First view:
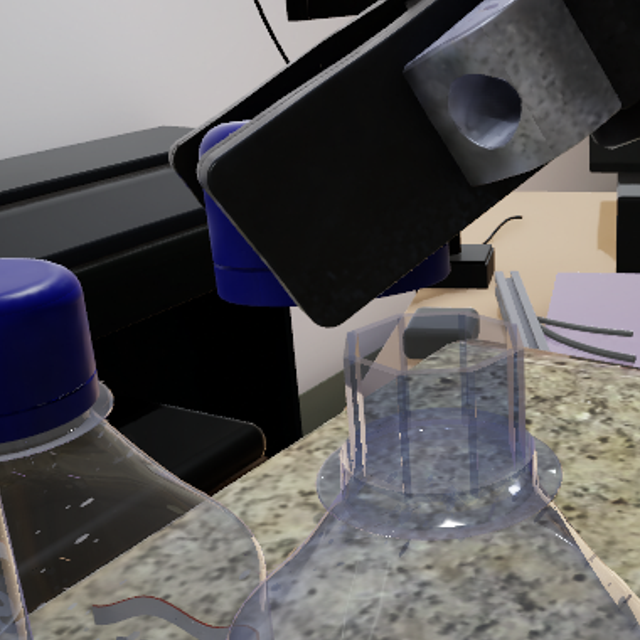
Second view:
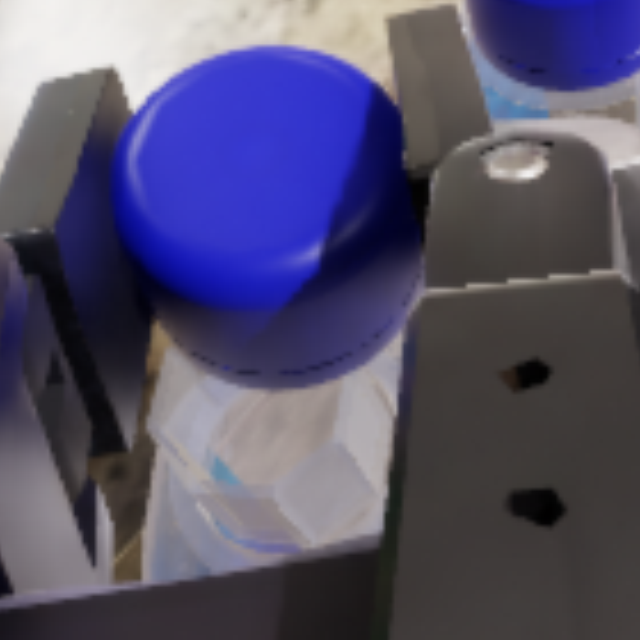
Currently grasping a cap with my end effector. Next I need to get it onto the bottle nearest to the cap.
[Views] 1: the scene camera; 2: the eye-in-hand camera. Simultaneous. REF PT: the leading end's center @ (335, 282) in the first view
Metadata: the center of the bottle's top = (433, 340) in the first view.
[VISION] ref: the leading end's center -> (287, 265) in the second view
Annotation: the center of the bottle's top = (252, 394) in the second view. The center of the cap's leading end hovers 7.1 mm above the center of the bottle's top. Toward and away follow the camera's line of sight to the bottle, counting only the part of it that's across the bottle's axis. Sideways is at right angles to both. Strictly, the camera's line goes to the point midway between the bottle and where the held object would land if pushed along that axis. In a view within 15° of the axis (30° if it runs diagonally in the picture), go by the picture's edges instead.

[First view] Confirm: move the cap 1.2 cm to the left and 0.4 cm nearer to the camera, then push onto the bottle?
Not yet. That move goes the wrong way. Swing the cap's back end 7 degrees nearer to the camera, pivoting on its leading end. Shift the cap 1.2 cm to the right and 0.4 cm nearer to the camera. Then guide it straight on.
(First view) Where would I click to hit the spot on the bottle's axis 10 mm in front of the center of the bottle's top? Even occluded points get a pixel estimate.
(429, 264)
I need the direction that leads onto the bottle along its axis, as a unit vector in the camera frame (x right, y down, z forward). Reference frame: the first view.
[0.03, 0.93, 0.37]
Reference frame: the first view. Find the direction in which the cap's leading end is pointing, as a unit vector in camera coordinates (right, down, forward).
[0.08, 0.96, 0.26]
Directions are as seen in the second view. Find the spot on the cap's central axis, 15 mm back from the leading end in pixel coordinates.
(263, 185)
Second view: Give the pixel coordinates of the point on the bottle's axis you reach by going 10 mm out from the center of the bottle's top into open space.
(222, 355)
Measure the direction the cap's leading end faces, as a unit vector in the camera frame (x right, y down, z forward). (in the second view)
[0.11, 0.52, 0.85]
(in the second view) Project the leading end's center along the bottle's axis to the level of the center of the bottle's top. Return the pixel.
(304, 296)
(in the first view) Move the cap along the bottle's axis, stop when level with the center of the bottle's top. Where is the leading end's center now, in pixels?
(340, 335)
